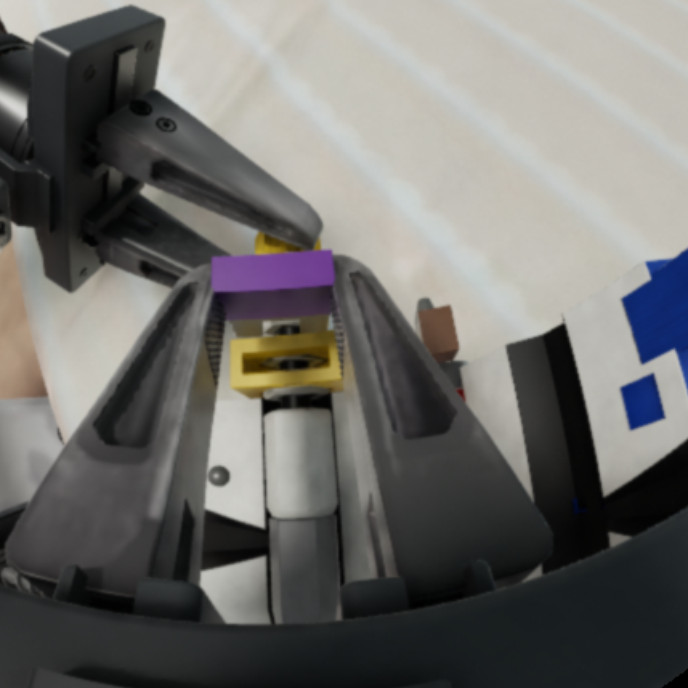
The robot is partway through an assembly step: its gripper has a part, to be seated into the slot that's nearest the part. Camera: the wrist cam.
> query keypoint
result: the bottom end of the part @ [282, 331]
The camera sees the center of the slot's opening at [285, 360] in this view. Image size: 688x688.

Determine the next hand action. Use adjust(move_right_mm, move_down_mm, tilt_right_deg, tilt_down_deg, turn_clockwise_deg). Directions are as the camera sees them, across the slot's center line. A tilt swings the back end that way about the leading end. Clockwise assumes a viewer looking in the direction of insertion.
adjust(-0.8, 6.7, -10, 0, 1)
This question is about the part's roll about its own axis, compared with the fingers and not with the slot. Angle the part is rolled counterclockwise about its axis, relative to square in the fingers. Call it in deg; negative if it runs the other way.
1
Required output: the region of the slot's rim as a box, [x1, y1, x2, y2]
[242, 345, 330, 374]
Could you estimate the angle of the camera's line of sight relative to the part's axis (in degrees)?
17°
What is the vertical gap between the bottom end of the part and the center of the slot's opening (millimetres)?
7.4 mm
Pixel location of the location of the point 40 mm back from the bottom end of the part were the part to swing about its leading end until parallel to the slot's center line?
[240, 278]
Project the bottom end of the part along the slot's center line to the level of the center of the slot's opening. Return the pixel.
[287, 338]
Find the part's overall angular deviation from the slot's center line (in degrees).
10°
